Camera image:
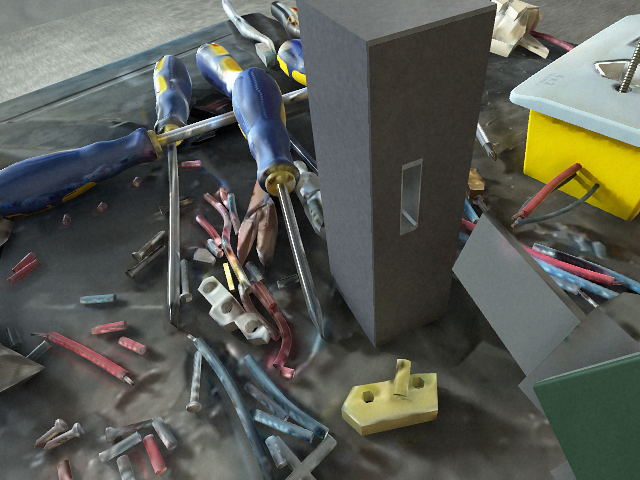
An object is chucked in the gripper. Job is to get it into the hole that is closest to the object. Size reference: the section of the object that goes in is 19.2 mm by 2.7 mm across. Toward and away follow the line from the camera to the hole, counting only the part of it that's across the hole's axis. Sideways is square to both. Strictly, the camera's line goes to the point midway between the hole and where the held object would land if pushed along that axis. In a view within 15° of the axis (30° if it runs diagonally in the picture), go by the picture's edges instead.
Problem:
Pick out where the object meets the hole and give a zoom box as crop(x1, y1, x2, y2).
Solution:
crop(300, 100, 640, 440)
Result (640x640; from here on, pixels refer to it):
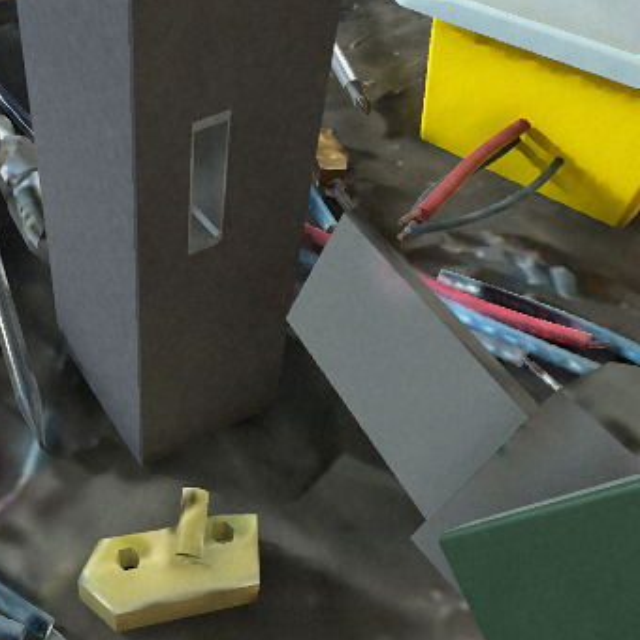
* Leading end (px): [316, 263]
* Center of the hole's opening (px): [208, 187]
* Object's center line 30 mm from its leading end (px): [488, 464]
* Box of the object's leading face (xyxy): [282, 206, 355, 315]
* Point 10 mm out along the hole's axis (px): [247, 227]
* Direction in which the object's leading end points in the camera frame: [-0.39, -0.69, 0.61]
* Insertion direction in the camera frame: [-0.41, -0.61, 0.67]
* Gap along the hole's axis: 22.8 mm
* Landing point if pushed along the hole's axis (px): [215, 166]
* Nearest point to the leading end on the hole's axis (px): [305, 285]
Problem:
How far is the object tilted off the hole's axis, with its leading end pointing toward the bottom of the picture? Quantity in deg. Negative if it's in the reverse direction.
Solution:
-5
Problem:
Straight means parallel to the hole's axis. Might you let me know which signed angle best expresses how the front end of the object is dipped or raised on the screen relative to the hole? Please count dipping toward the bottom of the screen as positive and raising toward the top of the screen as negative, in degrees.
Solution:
-5°
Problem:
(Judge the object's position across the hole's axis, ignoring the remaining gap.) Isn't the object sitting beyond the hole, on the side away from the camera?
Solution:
No
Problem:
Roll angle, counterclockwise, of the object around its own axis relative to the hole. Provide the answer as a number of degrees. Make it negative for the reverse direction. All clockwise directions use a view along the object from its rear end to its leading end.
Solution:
-14
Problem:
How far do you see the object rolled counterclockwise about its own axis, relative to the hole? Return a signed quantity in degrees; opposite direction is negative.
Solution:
-14
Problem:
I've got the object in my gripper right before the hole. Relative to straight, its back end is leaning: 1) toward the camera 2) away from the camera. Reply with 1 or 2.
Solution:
2
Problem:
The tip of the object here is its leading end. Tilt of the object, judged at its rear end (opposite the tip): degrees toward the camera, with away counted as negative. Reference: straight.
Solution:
-3°
